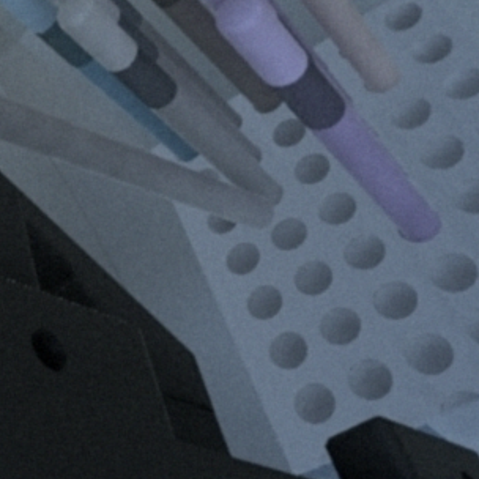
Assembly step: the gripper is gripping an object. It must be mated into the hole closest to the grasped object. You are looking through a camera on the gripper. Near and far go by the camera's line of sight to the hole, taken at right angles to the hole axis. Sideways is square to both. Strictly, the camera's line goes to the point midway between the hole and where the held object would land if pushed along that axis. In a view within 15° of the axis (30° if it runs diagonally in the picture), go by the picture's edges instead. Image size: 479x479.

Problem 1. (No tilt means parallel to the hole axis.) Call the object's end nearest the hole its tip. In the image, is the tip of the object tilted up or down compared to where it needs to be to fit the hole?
up
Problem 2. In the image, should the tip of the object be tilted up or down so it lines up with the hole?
down
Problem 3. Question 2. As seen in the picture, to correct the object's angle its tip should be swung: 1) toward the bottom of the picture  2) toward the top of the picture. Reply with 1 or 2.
1
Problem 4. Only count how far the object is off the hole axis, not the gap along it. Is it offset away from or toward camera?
Away
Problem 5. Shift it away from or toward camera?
Toward
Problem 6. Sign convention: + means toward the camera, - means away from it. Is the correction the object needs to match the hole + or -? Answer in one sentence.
The correction is +.
